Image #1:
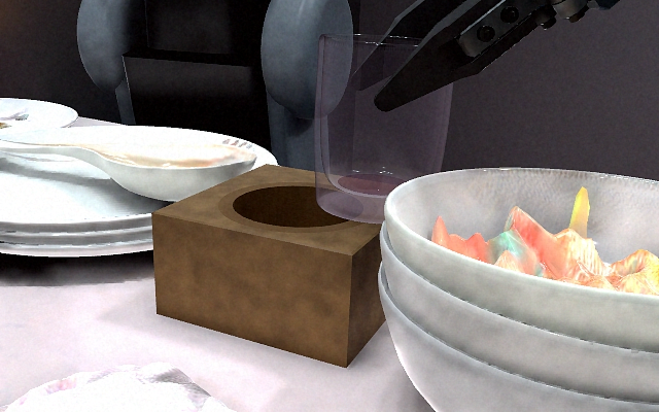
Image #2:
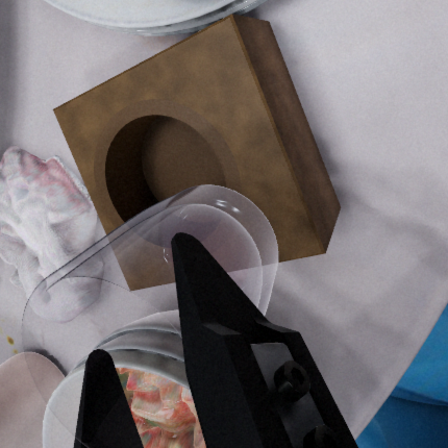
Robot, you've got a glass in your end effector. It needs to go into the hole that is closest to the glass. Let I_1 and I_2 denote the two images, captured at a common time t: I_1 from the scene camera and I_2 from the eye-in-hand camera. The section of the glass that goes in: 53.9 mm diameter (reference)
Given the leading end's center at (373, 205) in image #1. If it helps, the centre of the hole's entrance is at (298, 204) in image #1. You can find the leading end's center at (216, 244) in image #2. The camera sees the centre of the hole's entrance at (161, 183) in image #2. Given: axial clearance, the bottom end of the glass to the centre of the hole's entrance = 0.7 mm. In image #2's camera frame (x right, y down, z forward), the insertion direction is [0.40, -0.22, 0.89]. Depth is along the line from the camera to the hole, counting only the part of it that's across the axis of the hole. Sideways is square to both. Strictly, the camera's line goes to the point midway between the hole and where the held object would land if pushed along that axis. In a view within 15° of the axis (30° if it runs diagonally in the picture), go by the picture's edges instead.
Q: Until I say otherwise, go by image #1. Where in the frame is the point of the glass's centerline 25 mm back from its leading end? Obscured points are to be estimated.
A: (378, 148)

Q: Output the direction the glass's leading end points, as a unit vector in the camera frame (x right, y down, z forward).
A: [-0.06, 0.95, 0.31]

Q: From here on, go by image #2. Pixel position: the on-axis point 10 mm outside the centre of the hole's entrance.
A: (148, 191)

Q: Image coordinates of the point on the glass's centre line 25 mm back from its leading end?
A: (189, 277)

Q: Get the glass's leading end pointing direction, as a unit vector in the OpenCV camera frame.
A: [0.38, -0.23, 0.89]

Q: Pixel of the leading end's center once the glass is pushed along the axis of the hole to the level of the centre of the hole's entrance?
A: (217, 243)

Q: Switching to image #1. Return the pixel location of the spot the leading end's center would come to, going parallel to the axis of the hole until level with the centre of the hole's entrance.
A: (373, 207)

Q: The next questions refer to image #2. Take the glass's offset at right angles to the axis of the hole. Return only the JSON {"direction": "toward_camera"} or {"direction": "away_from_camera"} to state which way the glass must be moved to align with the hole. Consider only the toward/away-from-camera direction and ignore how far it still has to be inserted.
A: {"direction": "away_from_camera"}

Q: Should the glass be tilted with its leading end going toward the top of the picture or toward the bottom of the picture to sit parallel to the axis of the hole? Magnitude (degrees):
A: 1° down

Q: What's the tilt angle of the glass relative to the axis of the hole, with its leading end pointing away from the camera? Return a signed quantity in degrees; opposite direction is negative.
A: 1

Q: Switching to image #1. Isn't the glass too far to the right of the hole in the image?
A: Yes
